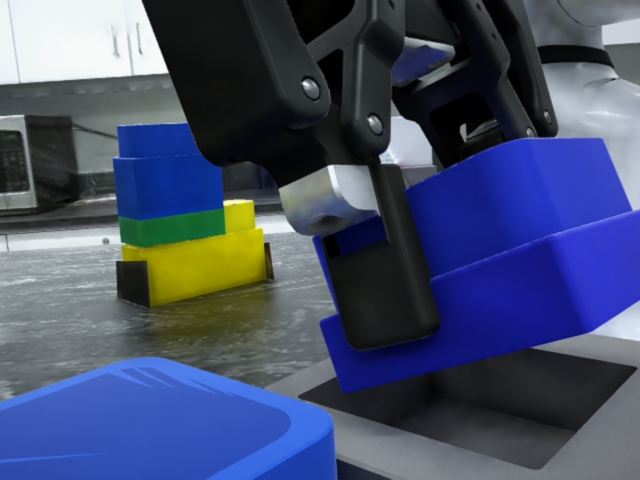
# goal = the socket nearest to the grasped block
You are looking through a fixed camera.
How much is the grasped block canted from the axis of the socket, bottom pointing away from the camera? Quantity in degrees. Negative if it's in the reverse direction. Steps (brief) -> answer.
If it were straight, the grasped block would be seen about 72° from end-on
It's seen about 85° from end-on
Its upper end leans 85 - 72 = 13° away from the camera, so its bottom points towards the camera
=> -13
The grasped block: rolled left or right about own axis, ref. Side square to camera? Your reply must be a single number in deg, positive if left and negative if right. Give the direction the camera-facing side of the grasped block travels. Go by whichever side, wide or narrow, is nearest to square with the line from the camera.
+28
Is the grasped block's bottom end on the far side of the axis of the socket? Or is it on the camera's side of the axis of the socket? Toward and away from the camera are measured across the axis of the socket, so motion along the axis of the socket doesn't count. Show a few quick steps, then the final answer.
Bottom at x=512, y=333, socket at x=469, y=381
Gap along the axis ≈ 15.5 mm
Pushed straight in, it lands at x=513, y=393
Its miss has a component of 10.2 px towards the camera
Scale that way ≈ 1.54 px/mm
Offset = 10.2 / 1.54 = 6.6 mm
=> Camera's side
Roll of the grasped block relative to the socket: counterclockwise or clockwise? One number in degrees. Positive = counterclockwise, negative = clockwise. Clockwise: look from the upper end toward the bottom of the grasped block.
+1
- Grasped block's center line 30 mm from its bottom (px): x=468, y=219
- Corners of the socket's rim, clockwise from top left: x=295, y=397, x=429, y=330, x=639, y=367, x=538, y=471
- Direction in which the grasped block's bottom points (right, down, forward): [0.32, 0.94, -0.13]
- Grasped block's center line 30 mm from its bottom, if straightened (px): x=510, y=212
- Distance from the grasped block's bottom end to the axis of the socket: 12.7 mm
